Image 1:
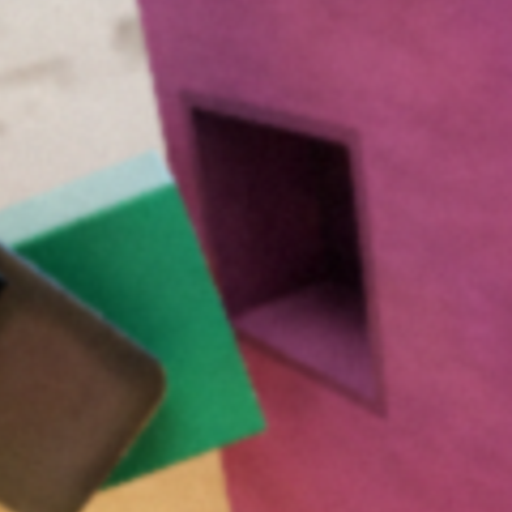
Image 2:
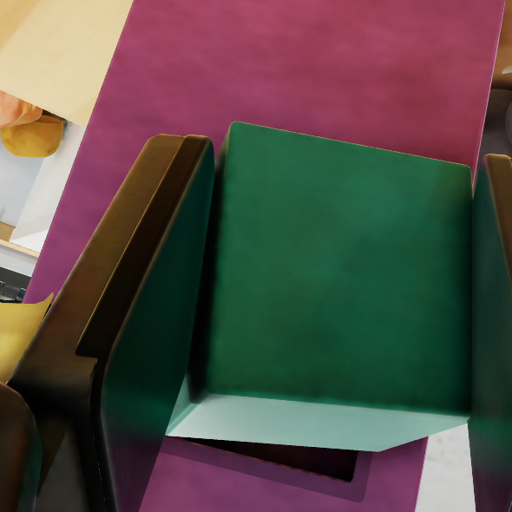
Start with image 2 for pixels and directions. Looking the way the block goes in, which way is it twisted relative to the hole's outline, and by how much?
Counterclockwise, 11°
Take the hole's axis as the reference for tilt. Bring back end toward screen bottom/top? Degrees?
Toward screen bottom, 4°
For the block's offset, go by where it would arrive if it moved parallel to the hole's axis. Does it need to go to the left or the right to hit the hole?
left
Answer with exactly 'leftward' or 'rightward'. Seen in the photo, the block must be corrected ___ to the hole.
leftward
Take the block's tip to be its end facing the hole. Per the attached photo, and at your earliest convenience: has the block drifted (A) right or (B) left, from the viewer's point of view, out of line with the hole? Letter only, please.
A
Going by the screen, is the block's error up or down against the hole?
The error is up on the screen.
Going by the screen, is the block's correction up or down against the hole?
The correction is down on the screen.
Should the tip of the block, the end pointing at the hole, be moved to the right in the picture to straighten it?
Yes
